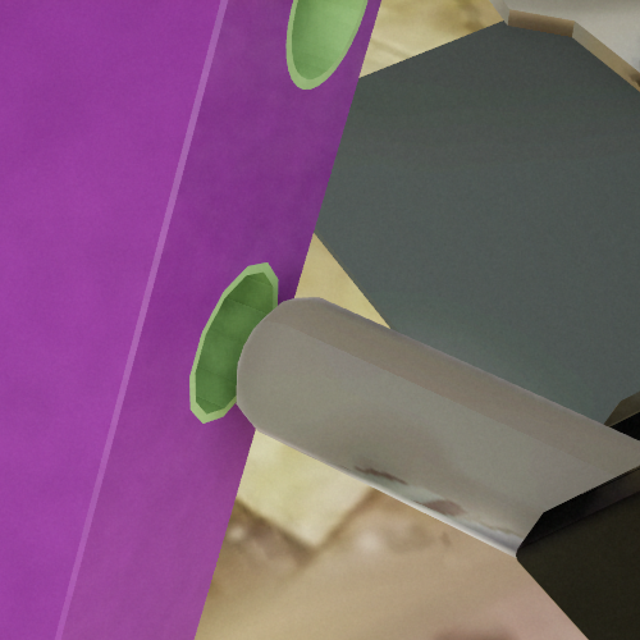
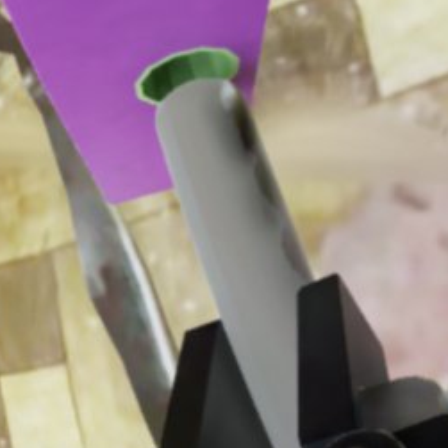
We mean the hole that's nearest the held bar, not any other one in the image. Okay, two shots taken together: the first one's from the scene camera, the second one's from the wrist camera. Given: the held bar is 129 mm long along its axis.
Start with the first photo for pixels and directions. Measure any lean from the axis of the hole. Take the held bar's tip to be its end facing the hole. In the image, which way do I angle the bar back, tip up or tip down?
Tip down
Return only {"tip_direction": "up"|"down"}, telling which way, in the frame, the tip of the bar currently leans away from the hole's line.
{"tip_direction": "up"}
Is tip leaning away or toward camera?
toward
